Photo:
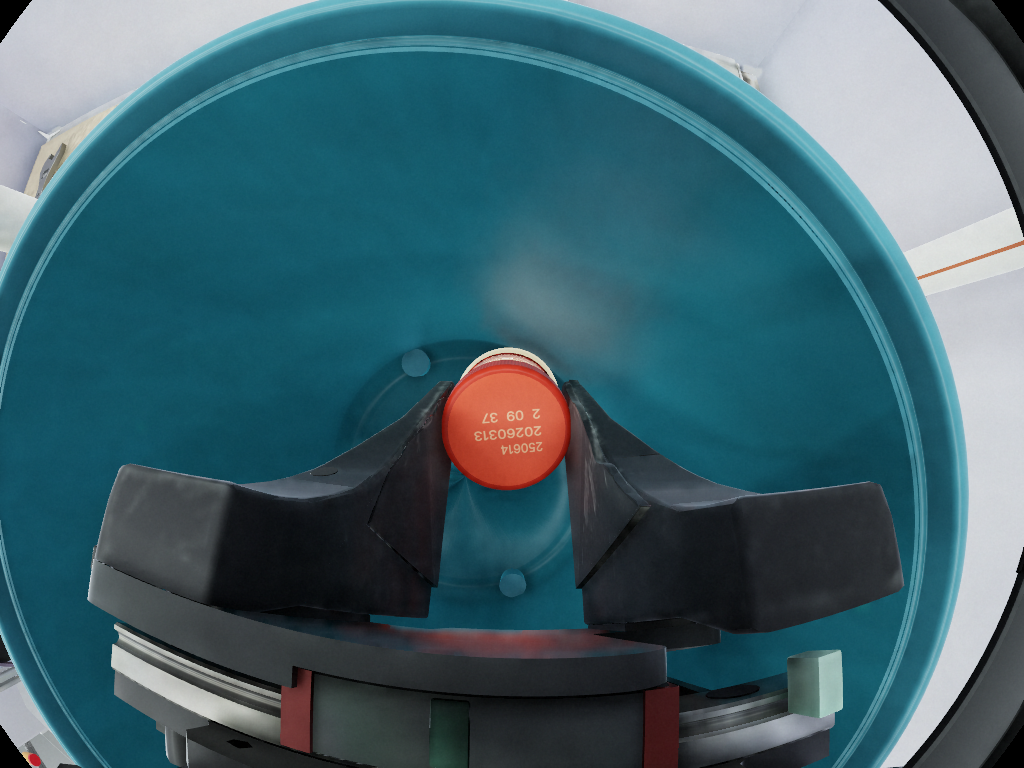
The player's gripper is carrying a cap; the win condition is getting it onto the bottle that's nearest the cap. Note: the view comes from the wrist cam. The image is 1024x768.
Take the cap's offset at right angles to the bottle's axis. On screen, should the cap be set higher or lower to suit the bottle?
higher

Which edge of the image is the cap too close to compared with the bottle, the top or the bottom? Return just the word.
bottom

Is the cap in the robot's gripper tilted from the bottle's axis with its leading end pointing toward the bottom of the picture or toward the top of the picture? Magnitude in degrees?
11.8° up

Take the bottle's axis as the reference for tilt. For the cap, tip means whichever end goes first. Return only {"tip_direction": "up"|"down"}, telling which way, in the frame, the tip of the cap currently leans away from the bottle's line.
{"tip_direction": "up"}

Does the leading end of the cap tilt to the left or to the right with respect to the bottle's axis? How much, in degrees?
0.5° left

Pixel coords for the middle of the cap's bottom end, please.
(506,421)

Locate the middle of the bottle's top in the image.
(507,402)

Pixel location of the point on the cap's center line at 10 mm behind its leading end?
(506,429)

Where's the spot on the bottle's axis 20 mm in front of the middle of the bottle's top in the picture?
(506,402)

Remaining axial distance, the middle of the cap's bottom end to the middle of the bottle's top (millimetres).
Unclear from nearly end-on: roughly 21 to 38 mm. A look from the side would settle it.

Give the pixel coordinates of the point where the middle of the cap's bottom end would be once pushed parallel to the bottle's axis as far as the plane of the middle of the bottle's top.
(506,418)
